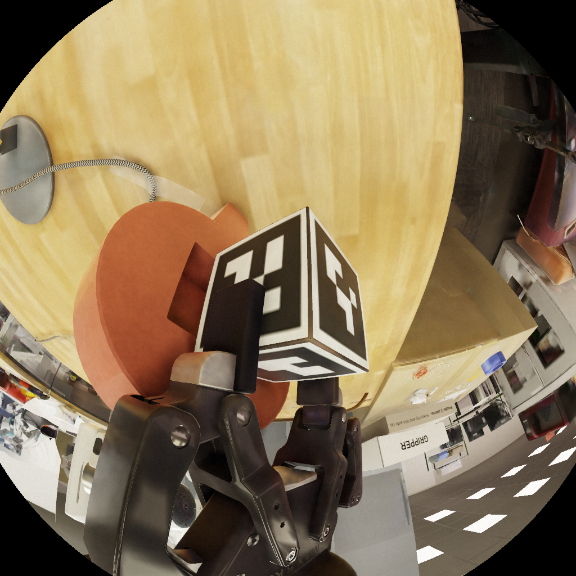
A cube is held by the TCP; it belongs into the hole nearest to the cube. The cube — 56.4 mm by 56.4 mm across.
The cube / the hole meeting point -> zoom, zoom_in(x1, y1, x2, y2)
zoom_in(140, 210, 450, 520)
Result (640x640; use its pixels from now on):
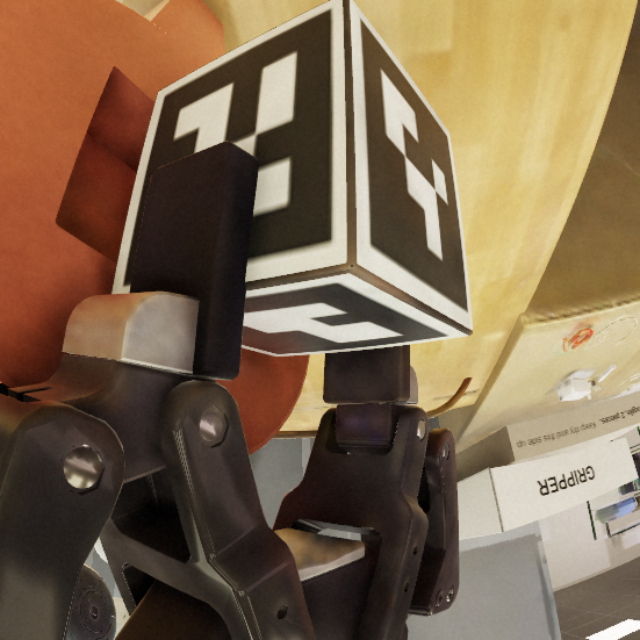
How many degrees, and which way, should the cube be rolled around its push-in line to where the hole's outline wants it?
8° clockwise.
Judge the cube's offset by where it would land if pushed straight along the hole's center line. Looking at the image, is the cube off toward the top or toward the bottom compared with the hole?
It's off toward the bottom of the image.
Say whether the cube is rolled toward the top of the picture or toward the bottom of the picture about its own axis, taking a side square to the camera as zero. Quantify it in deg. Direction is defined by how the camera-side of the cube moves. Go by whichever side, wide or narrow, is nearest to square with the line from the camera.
Up, 32°
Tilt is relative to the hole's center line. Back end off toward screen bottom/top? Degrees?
Toward screen bottom, 8°
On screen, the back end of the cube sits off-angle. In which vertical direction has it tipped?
Down
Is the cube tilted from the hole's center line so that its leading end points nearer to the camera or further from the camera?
Further
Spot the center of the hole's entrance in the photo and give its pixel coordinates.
(169, 194)
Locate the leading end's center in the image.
(216, 232)
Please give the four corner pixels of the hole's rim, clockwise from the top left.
(114, 64), (238, 177), (237, 332), (54, 223)
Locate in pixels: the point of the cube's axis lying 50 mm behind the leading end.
(392, 183)
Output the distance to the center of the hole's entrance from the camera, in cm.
13.2 cm
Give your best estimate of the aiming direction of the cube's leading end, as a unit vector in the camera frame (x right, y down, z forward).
[-0.82, 0.28, 0.50]
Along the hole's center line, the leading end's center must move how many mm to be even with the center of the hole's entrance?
8.2 mm
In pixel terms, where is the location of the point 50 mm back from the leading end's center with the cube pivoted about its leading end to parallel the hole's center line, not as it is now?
(387, 144)
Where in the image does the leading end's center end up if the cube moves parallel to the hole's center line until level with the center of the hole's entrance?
(193, 243)
